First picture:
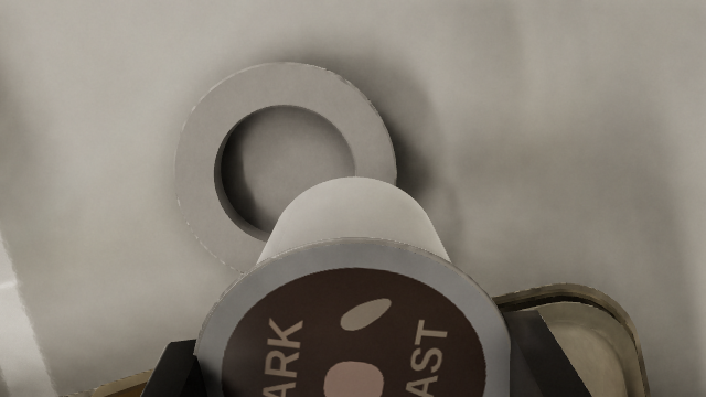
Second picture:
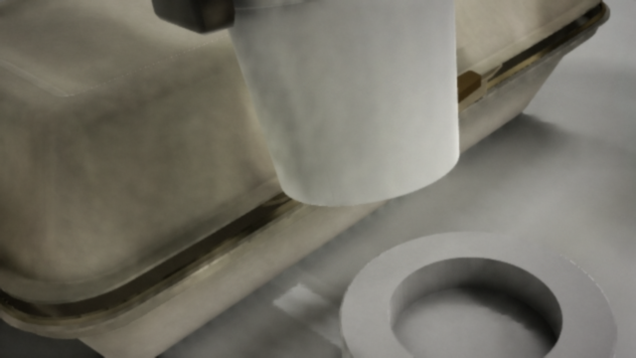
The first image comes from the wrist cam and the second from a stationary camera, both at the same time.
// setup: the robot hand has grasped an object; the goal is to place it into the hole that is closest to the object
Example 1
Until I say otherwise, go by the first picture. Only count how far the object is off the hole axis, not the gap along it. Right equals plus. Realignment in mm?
-19 mm

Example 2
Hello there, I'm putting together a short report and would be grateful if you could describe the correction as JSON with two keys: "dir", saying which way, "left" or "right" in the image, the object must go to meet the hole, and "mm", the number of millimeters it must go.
{"dir": "left", "mm": 19}

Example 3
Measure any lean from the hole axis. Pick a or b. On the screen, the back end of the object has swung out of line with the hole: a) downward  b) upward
a

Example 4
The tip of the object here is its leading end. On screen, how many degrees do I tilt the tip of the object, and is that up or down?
13°, down

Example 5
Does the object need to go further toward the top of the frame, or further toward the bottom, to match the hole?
Further toward the top

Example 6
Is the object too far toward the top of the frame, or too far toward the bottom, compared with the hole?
Too far toward the bottom

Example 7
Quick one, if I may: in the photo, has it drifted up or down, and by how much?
Down, 11 mm
